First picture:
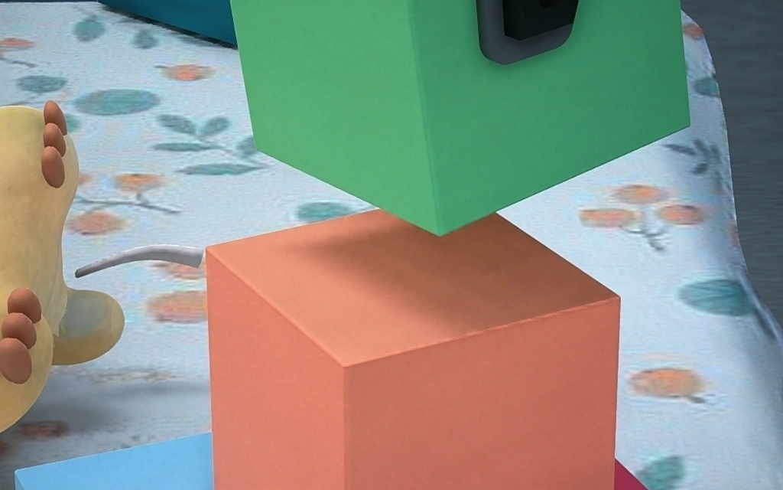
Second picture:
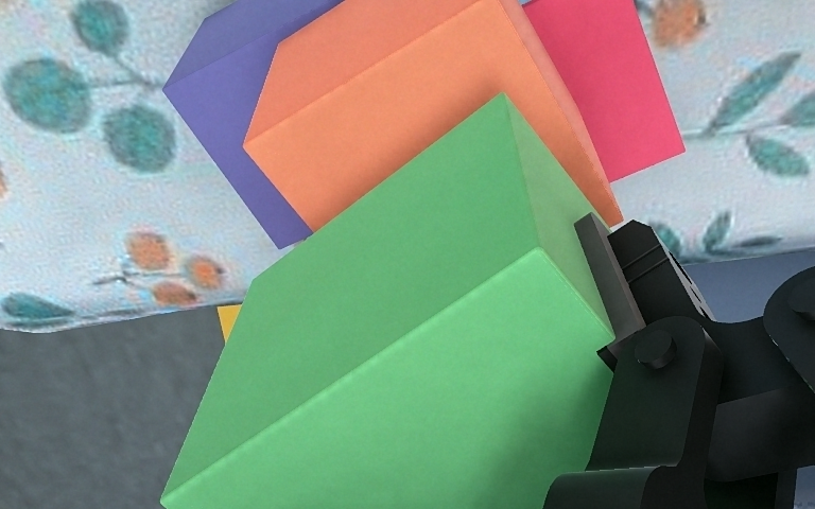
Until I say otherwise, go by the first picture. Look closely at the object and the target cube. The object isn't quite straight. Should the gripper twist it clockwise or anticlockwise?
clockwise
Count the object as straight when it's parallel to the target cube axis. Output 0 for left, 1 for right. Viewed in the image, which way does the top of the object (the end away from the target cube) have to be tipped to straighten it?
1
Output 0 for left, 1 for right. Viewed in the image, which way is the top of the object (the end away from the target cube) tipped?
0
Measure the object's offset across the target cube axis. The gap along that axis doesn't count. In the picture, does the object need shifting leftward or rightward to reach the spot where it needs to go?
It needs shifting leftward.
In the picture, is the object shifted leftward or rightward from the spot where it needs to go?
It's shifted rightward.
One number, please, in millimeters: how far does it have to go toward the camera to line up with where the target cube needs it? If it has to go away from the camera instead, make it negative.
+5.3 mm
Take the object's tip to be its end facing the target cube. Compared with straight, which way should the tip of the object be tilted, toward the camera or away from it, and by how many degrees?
Toward the camera, 1.8°
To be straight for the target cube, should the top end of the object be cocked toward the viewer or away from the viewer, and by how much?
Away from the viewer, 1.8°
